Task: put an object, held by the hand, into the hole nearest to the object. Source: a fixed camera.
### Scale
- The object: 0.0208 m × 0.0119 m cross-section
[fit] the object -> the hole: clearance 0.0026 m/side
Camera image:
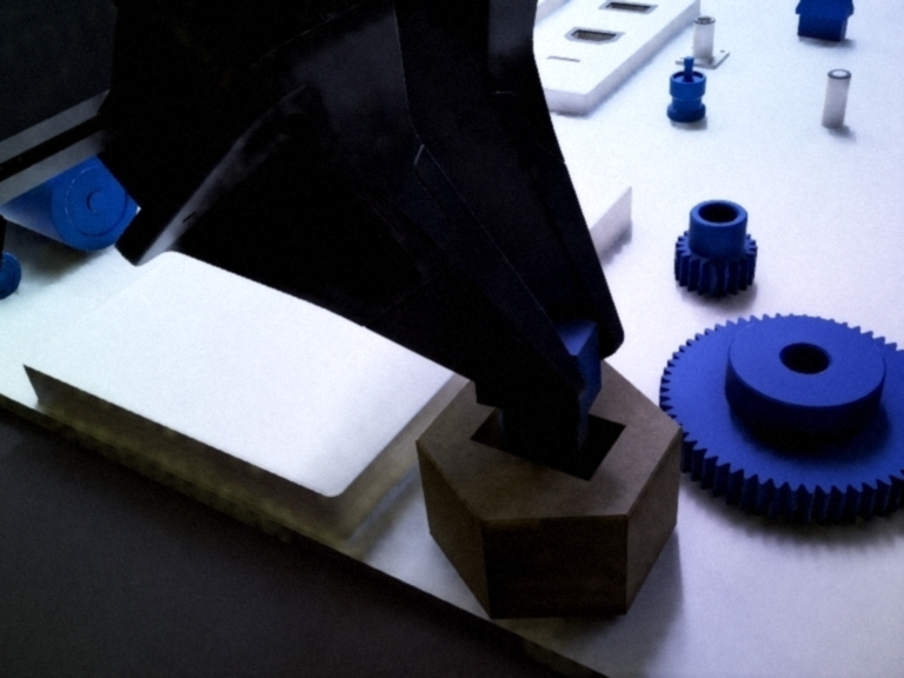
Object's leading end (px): (542, 436)
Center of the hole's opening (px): (547, 432)
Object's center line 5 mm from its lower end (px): (540, 416)
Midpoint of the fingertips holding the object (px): (585, 378)
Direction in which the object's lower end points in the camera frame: [0.11, 0.82, 0.56]
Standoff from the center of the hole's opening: 0.7 mm
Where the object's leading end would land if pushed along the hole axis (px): (542, 439)

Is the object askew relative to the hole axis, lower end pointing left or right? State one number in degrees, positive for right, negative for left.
1

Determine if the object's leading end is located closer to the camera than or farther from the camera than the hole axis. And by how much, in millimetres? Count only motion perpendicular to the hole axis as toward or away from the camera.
Closer, 1.9 mm

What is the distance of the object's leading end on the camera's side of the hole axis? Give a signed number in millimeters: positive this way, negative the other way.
1.9

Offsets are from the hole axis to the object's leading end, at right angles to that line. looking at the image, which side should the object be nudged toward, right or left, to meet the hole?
right

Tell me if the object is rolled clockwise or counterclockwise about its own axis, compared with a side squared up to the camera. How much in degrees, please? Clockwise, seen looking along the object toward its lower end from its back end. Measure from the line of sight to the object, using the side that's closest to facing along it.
Clockwise, 25°

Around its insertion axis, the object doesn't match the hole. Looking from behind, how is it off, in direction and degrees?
Counter-clockwise by 6°

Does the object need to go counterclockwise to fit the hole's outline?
No

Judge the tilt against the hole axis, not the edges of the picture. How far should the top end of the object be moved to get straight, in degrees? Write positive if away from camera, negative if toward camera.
-2°
